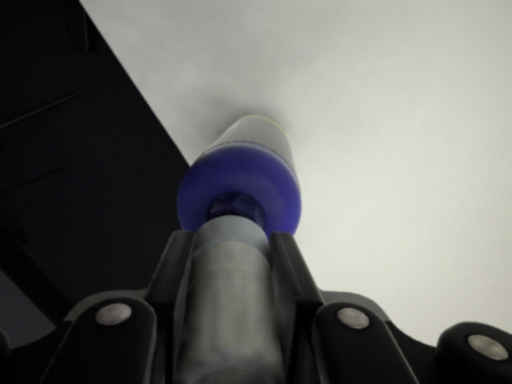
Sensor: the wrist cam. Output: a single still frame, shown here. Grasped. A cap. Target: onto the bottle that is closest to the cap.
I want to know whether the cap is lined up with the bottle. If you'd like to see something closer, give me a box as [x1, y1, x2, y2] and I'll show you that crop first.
[70, 94, 360, 384]
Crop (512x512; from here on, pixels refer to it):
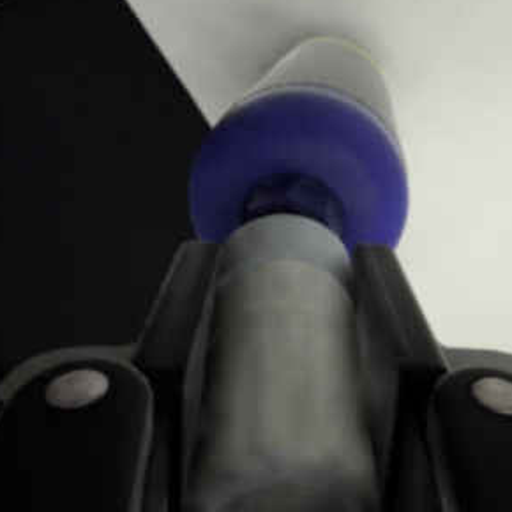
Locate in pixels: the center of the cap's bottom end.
(282,278)
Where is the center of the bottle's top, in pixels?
(283,247)
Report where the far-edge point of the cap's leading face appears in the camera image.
(266,336)
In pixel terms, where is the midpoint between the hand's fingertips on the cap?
(285,294)
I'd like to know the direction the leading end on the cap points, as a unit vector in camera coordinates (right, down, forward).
[-0.08, -0.31, 0.95]
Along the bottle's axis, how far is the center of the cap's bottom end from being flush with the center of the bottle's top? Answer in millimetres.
4 mm
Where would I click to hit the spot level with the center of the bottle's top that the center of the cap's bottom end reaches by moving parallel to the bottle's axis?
(286,265)
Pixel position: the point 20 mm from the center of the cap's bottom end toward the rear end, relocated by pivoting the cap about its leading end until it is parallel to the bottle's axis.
(263,346)
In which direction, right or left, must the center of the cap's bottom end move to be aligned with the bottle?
left
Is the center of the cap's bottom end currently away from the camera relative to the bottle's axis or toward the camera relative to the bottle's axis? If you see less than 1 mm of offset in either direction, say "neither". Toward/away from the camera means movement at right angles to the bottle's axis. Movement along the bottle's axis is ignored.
away
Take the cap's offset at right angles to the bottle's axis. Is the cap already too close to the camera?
No
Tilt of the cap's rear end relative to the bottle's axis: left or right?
right
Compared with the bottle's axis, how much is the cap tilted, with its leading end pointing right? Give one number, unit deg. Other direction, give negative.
-7
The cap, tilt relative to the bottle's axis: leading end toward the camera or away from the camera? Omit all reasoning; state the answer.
away
